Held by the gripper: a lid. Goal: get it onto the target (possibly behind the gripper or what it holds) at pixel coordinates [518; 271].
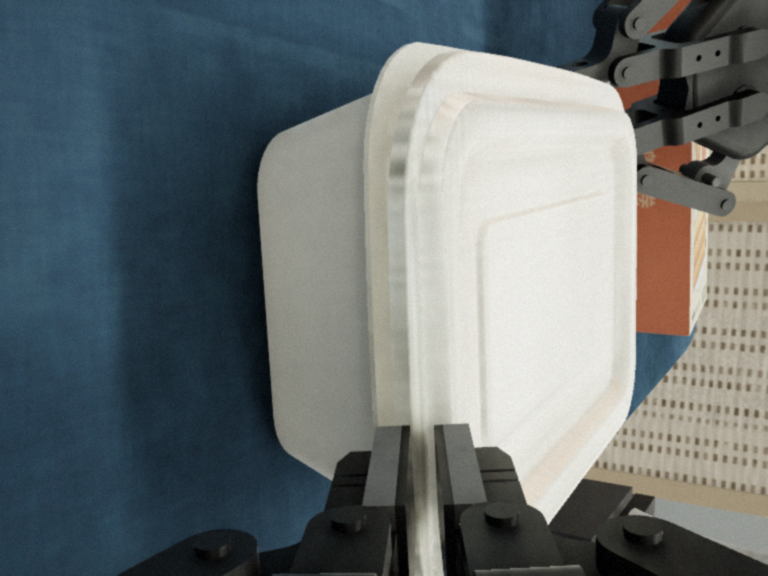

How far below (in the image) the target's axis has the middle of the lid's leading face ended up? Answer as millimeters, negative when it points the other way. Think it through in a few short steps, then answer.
Leading end at [545, 296], target at [518, 271]
Gap along the axis ≈ 12.7 mm
Pushed straight on, it lands at [504, 294]
Its miss has a component of 23.3 px down in the image
Scale that way ≈ 3.24 px/mm
Offset = 23.3 / 3.24 = 7.2 mm
Final answer: 7.2
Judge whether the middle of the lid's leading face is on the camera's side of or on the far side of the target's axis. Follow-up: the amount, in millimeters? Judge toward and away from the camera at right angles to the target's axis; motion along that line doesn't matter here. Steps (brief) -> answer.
Leading end at [545, 296], target at [518, 271]
Gap along the axis ≈ 12.7 mm
Pushed straight on, it lands at [504, 294]
Its miss has a component of 12.1 px towards the camera
Scale that way ≈ 1.1 px/mm
Offset = 12.1 / 1.1 = 11.0 mm
Final answer: Camera's side, 11.0 mm
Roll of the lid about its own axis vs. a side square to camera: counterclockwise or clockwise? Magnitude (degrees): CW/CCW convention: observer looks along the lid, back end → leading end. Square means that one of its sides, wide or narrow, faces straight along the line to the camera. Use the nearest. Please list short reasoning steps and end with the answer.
Across its leading end, its midline runs from [543, 68] to [547, 504]
Square to the camera, that would run from [557, 75] to [533, 517]
So it's rolled about 11° counterclockwise
Final answer: Counterclockwise, 11°
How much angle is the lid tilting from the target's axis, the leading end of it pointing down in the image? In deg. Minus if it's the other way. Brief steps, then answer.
Leading end at [545, 296]
10 mm back along its center line: [579, 298]
If it were straight, that would be at [579, 298]
The difference has a component of 0.3 px up in the image
At about 3.47 px/mm, that's 0.3 / 3.47 = 0.1 mm
Its back end leans asin(0.1 / 10) = 1° that way, so its leading end points down in the image
Final answer: 1
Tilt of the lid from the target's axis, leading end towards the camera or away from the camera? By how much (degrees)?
Away, 1°
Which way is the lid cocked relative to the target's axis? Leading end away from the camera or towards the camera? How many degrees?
Away, 1°
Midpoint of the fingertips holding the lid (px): [425, 486]
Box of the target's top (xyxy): [370, 43, 593, 552]
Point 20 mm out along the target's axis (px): [581, 274]
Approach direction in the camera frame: [-0.87, -0.05, 0.48]
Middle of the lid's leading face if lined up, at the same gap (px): [557, 273]
